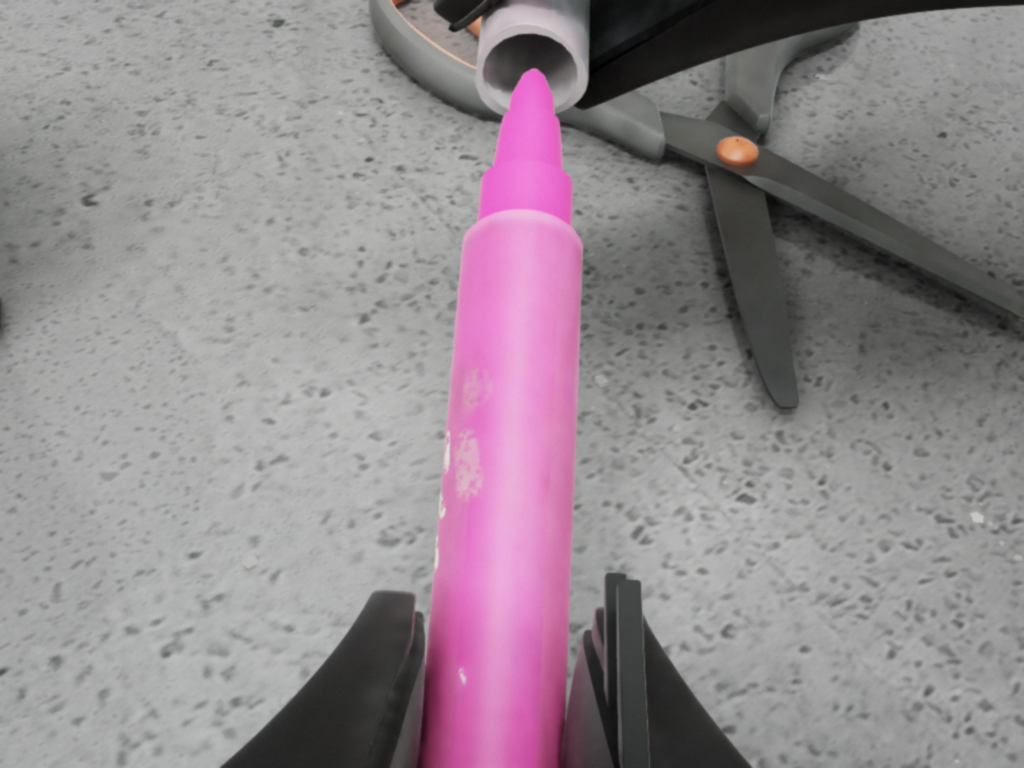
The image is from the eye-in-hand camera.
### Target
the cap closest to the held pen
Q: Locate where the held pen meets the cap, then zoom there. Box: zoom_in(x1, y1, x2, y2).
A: zoom_in(350, 0, 630, 280)
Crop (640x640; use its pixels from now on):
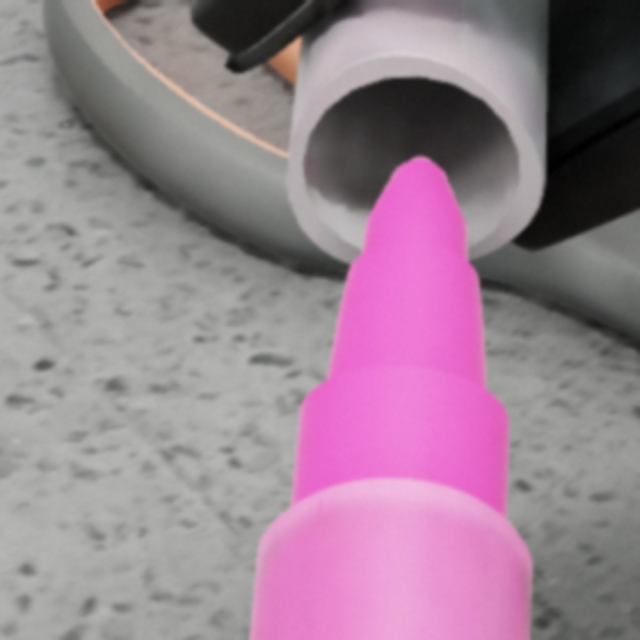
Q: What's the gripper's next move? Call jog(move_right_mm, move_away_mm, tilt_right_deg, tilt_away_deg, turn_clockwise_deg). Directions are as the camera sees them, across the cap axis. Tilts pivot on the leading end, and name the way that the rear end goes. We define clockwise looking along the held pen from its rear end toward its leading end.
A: jog(-0.5, 0.9, 0, -19, 0)
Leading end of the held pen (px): (420,162)
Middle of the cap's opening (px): (411,171)
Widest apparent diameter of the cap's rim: 215 px
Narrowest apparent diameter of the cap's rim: 184 px
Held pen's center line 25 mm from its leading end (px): (396,548)
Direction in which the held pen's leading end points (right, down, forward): [0.06, -0.93, 0.37]
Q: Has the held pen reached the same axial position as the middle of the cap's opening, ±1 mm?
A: Yes
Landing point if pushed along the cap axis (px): (420,158)
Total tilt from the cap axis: 19 deg
